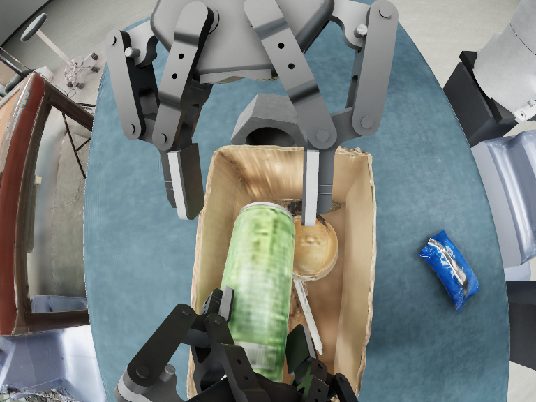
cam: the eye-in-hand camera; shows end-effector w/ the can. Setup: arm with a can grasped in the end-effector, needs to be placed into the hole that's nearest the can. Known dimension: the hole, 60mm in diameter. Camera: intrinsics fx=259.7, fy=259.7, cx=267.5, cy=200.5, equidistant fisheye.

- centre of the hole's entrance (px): [270, 147]
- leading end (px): [266, 219]
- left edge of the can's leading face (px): [238, 215]
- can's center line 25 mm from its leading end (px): [262, 242]
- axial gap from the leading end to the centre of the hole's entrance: 92 mm
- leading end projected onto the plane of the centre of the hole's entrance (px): [277, 151]
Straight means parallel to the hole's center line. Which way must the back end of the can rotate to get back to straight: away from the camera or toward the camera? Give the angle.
Away from the camera, 5°
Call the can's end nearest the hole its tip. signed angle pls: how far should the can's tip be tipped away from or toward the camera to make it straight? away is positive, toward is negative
-5°
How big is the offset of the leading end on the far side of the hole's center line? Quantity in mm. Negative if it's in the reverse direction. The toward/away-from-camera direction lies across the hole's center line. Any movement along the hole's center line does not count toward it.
+4
